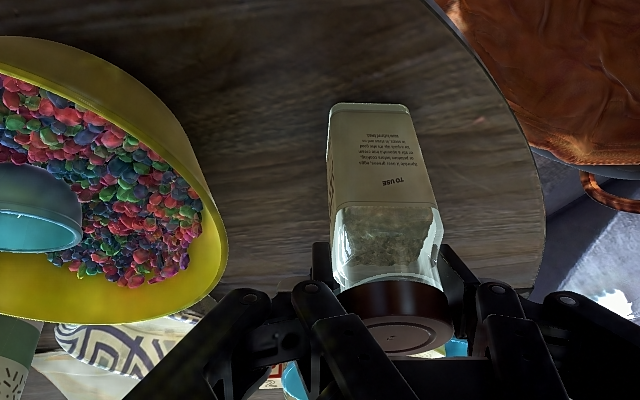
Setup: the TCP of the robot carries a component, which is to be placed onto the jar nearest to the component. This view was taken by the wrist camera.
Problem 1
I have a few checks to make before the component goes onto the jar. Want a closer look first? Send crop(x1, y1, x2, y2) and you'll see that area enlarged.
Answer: crop(290, 180, 510, 400)
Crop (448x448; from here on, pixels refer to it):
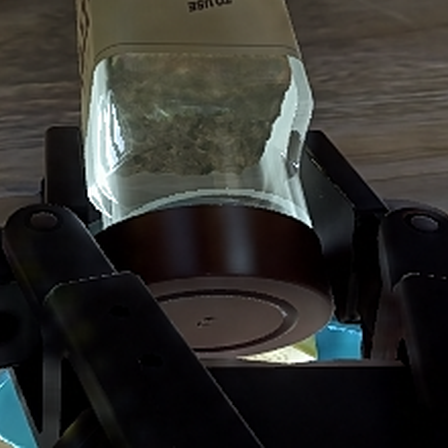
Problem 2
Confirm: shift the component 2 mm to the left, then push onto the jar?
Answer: No. That move goes the wrong way. Tilt the component's back end 2° to the right and 4° toward the viewer, pivoting on its leading end. Shift the component 2 mm to the right. Then slide it straight on.
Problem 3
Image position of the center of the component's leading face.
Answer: (198, 257)
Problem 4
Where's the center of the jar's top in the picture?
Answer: (207, 244)
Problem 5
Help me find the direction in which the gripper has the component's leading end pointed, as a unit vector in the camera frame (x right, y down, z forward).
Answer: [0.00, -0.78, 0.62]
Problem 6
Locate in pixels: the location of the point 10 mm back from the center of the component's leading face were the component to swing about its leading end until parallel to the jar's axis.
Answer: (206, 309)
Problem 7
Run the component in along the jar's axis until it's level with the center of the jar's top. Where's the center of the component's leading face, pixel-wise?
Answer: (196, 247)
